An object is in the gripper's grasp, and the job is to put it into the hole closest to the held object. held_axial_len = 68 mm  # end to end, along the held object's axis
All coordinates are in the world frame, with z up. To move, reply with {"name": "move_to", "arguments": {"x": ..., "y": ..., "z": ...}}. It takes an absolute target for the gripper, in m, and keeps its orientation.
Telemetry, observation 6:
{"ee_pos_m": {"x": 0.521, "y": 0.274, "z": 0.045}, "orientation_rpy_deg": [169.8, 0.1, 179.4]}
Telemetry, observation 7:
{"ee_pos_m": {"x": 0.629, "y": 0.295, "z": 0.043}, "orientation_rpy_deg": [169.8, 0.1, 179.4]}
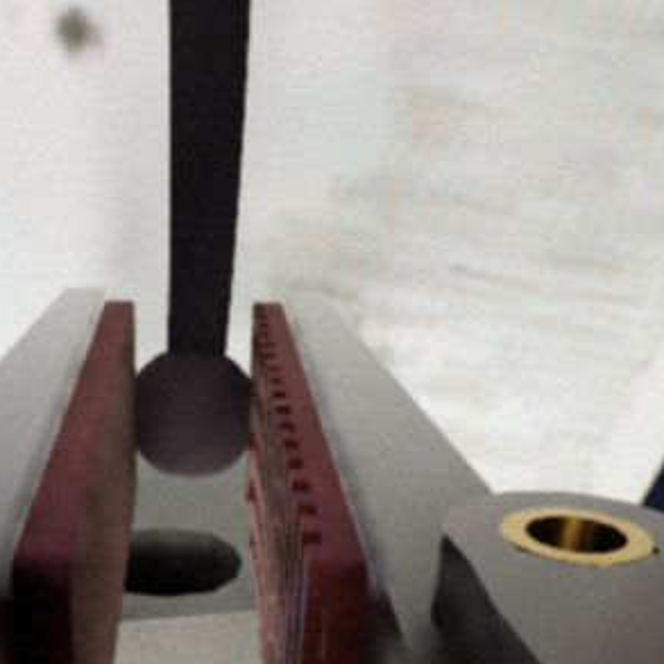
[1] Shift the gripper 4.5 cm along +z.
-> {"name": "move_to", "arguments": {"x": 0.629, "y": 0.295, "z": 0.088}}
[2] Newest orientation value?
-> [169.8, 0.1, 179.4]
